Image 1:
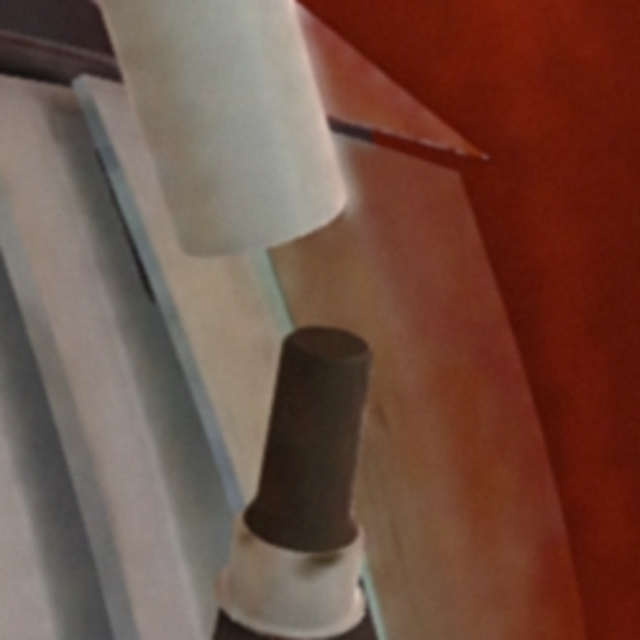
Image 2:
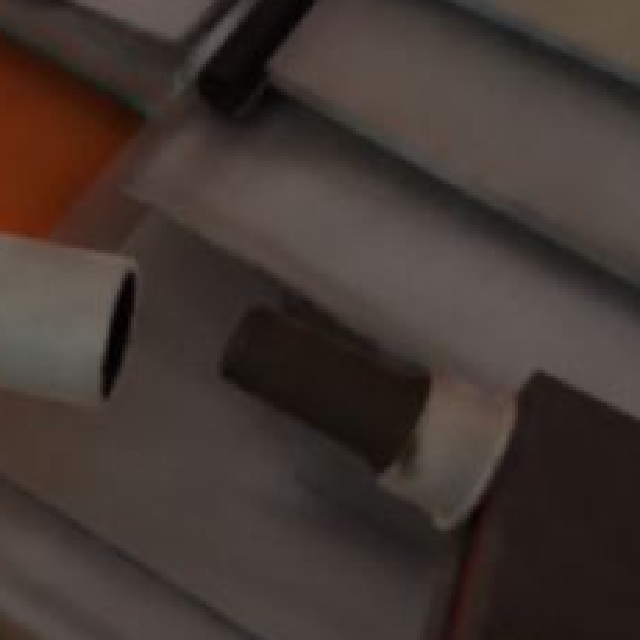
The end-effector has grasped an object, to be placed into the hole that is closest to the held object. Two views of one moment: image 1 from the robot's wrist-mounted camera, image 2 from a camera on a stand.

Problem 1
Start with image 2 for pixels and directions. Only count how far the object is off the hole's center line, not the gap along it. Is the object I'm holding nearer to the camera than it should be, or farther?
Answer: It's nearer than it should be.
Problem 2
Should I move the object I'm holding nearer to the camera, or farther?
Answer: I should move it farther.
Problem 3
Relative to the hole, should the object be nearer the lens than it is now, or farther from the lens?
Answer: Farther
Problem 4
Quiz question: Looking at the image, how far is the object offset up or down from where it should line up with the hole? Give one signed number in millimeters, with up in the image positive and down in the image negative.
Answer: +1.9 mm
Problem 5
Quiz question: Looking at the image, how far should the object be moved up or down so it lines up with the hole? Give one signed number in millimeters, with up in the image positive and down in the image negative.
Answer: -1.9 mm
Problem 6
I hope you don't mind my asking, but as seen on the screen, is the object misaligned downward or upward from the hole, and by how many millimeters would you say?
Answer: Upward, 1.9 mm
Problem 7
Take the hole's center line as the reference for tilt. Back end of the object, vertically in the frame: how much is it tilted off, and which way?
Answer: 15°, down
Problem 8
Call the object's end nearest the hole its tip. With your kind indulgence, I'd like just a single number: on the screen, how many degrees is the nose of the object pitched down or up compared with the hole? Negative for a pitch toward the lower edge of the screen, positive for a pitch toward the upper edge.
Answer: +15°
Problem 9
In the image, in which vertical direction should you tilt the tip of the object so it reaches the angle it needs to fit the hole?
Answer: Down
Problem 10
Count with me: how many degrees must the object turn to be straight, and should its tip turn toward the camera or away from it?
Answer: 19 degrees, away from the camera.
